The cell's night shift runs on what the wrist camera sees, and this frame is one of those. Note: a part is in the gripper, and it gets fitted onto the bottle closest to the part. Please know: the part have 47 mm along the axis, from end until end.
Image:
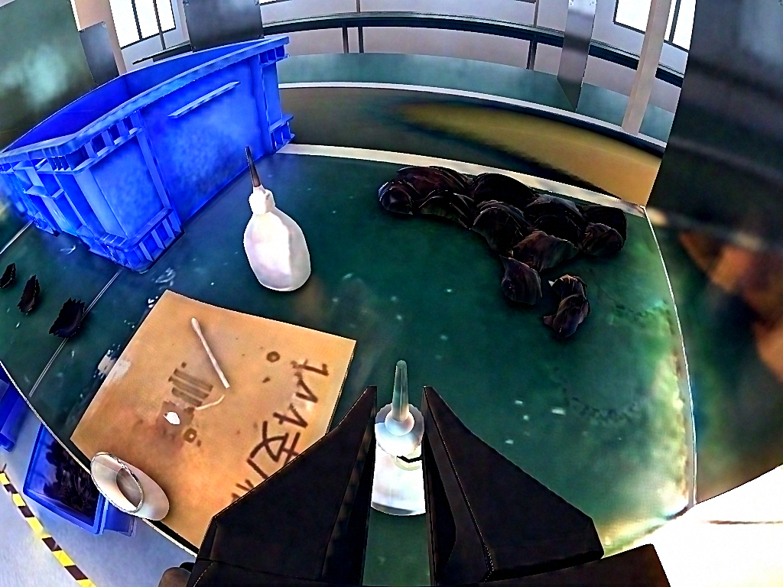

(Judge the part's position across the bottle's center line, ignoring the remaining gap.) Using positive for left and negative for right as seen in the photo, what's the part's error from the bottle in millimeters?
+4 mm
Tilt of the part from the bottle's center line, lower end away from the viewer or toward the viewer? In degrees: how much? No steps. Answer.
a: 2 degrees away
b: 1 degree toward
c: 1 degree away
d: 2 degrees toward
d
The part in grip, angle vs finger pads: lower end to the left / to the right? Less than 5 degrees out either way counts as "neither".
neither
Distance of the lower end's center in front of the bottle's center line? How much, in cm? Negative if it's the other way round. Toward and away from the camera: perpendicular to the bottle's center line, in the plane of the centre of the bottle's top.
-0.3
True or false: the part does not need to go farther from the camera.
True
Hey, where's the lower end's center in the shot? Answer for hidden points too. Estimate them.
[399, 434]
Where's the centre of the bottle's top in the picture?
[410, 446]
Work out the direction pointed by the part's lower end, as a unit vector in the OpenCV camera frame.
[0.01, 0.68, 0.73]
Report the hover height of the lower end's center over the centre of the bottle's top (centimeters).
0.3
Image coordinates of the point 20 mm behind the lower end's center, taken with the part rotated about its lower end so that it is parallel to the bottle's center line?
[399, 413]
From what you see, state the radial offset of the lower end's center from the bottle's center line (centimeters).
0.5
